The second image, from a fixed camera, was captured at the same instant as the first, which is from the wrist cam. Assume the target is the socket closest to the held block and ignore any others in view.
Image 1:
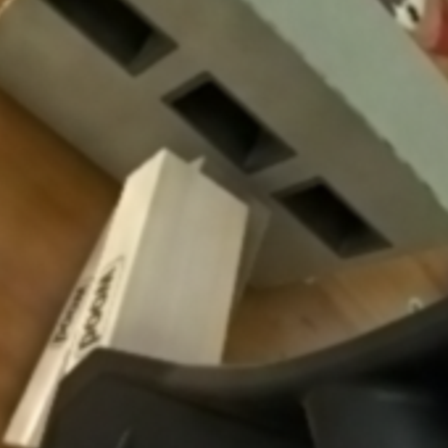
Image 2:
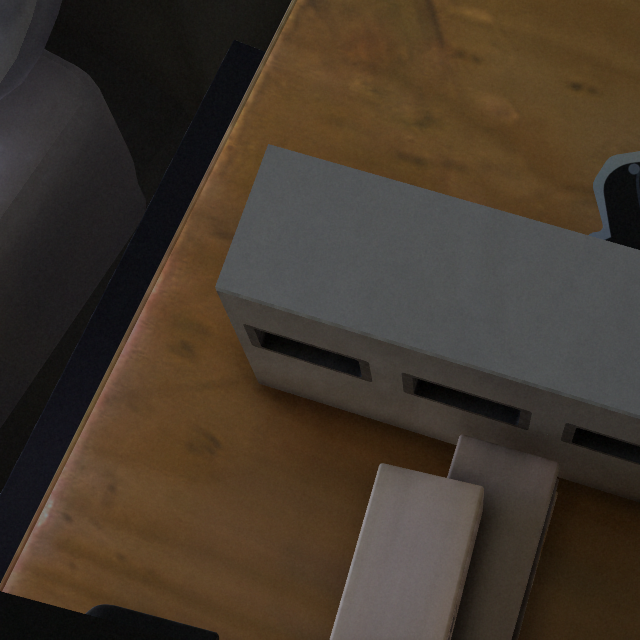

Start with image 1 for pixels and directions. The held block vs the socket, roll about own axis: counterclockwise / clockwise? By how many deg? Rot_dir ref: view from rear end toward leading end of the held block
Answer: Counterclockwise, 3°
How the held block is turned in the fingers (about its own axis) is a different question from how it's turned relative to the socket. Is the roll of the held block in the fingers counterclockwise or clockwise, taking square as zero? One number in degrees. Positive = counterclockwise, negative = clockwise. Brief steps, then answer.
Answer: Across its leading end, its midline runs from (145, 161) to (229, 219)
Square in the fingers, that would run from (146, 160) to (228, 219)
So it's rolled about 2° counterclockwise
So: 2
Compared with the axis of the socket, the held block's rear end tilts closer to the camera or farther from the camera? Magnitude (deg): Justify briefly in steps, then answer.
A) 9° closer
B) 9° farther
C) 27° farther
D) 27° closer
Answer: If it were straight, the held block would be seen about 58° from end-on
It's seen about 49° from end-on
Its rear end leans 58 - 49 = 9° closer to the camera, so its leading end points farther from the camera
So: A
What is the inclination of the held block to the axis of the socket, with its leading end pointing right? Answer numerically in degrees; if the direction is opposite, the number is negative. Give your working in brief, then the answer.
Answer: Leading end at (188, 191)
30 mm back along its center line: (160, 302)
If it were straight, that would be at (135, 304)
The difference has a component of 21.6 px right
At about 4.99 px/mm, that's 21.6 / 4.99 = 4.3 mm
Its rear end leans asin(4.3 / 30) = 8° that way, so its leading end points left
So: -8
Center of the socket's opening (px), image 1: (228, 126)
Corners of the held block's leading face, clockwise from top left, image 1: (126, 176), (164, 145), (250, 206), (210, 231)
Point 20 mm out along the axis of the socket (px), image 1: (198, 190)
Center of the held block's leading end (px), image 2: (432, 485)
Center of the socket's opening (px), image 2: (465, 401)
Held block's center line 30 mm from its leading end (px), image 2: (399, 606)
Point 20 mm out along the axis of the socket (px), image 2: (440, 482)
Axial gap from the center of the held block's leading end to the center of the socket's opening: 21.2 mm
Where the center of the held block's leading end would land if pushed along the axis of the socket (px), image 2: (459, 400)
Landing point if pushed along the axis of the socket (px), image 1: (220, 123)
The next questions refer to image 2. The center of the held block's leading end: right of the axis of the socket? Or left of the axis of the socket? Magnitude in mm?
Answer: Left, 1.5 mm
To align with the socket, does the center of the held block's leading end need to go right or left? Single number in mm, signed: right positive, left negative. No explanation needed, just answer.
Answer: 1.5
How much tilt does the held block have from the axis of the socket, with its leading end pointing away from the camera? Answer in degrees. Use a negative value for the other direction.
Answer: 12
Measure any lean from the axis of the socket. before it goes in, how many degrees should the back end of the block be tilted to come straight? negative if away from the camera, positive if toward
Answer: -12°
